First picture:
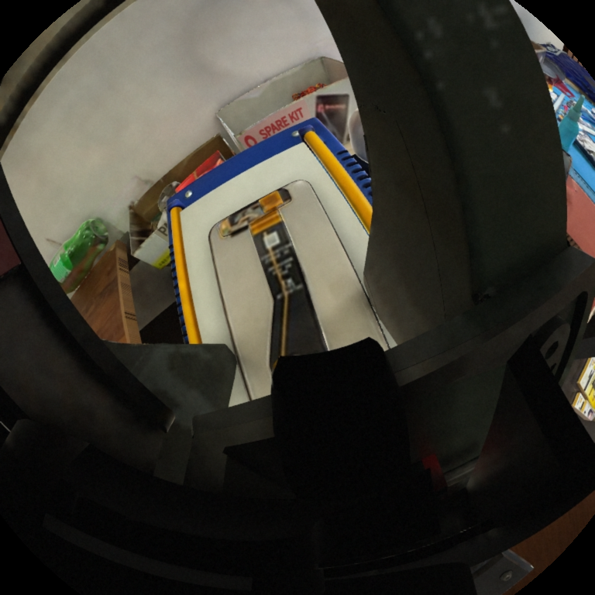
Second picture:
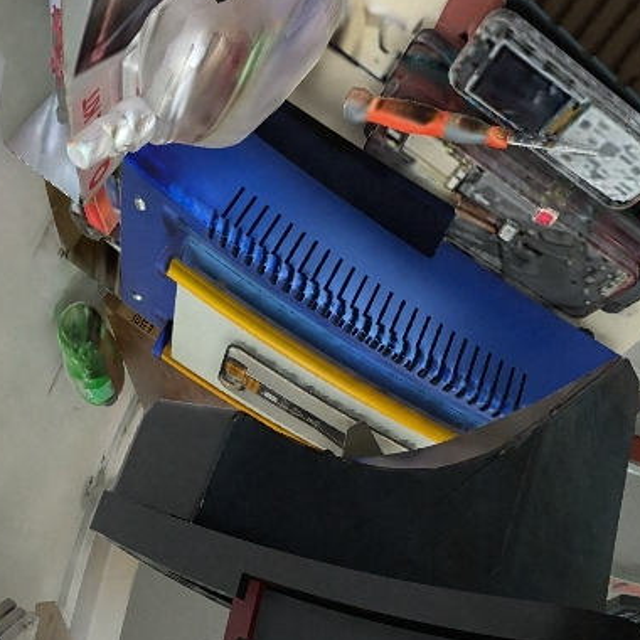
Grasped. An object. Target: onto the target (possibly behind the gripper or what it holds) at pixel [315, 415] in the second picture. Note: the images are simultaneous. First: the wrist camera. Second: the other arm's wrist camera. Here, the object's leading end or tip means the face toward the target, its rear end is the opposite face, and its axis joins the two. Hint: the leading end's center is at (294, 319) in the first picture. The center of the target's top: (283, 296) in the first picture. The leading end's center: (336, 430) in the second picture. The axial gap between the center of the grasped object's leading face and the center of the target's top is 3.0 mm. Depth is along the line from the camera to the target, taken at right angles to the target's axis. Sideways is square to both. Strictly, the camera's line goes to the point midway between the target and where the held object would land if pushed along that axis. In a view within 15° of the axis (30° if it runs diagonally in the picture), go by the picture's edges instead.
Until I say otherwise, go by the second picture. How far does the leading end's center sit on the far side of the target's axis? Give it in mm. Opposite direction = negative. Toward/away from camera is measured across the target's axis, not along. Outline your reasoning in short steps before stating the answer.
The second picture: leading end at (336, 430), target at (315, 415)
The first picture: leading end at (294, 319), target at (283, 296)
Let g be the gap along the axis, d the offset away from the second picture's camera, and s the offset to the right in the second picture
s ≈ 15.2 mm
In the second picture it looks 2.8 mm out along the axis: 0.94 g + 0.34 d - 0.01 s = 2.8
In the first picture it looks 5.4 mm across the axis (down is positive): 0.94 d + 0.35 s = 5.4
Solving: g = 3.1 mm, d = 0.1 mm
So: +0.1
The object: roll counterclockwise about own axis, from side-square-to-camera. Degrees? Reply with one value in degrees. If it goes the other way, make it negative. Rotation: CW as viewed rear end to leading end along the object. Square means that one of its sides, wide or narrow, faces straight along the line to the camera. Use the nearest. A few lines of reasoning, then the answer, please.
Across its leading end, its midline runs from (222, 360) to (446, 487)
Square to the camera, that would run from (221, 368) to (454, 483)
So it's rolled about 10° clockwise
So: -10
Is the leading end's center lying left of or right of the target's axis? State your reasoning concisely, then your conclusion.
Leading end at (336, 430), target at (315, 415)
Gap along the axis ≈ 3.0 mm
Pushed straight on, it lands at (337, 426)
Its miss has a component of 24.5 px right
Scale that way ≈ 1.61 px/mm
Offset = 24.5 / 1.61 = 15.2 mm
So: Right
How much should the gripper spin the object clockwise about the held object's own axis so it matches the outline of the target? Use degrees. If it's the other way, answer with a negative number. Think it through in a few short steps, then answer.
Across its leading end, its midline runs from (222, 360) to (446, 487)
Matched to the target, that would run from (222, 361) to (447, 487)
So it's rolled about 1° clockwise
So: -1
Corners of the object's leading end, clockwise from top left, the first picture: (207, 228), (306, 176), (426, 448), (280, 489)
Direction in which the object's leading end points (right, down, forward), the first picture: [0.29, 0.26, 0.92]
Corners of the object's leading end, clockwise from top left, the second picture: (230, 339), (471, 478), (425, 495), (215, 378)
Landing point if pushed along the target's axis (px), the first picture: (296, 320)
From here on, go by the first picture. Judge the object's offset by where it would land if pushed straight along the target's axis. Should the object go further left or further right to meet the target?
left
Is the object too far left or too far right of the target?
right
